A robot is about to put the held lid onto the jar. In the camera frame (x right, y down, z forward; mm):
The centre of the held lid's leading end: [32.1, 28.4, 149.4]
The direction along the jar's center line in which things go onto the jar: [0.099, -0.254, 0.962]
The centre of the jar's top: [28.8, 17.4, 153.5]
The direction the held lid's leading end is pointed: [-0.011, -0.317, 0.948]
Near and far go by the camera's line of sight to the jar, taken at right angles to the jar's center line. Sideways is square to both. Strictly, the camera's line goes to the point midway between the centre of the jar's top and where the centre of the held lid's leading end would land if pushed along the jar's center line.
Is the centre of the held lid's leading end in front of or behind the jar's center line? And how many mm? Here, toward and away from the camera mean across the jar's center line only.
behind, 10.3 mm
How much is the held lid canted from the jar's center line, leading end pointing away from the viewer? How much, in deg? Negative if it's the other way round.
-5
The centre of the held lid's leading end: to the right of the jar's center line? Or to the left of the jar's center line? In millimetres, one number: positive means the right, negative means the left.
1.3
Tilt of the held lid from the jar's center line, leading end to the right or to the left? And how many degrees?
left, 5°
